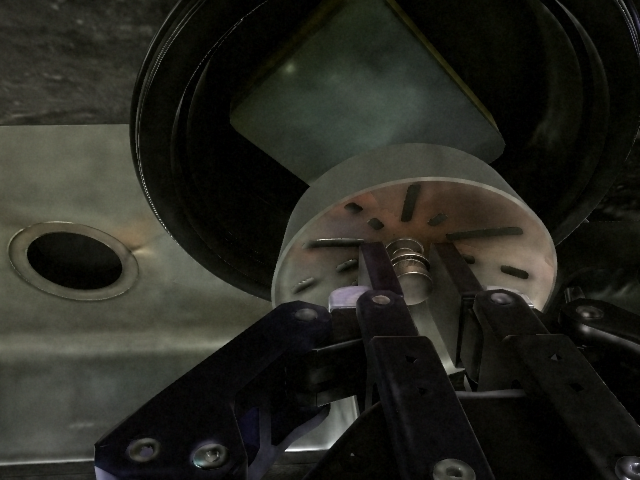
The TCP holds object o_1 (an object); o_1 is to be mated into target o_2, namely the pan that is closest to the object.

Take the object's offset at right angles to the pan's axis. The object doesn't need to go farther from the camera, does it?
No, it doesn't.
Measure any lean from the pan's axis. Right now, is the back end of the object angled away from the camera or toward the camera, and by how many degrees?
Toward the camera, 9 degrees
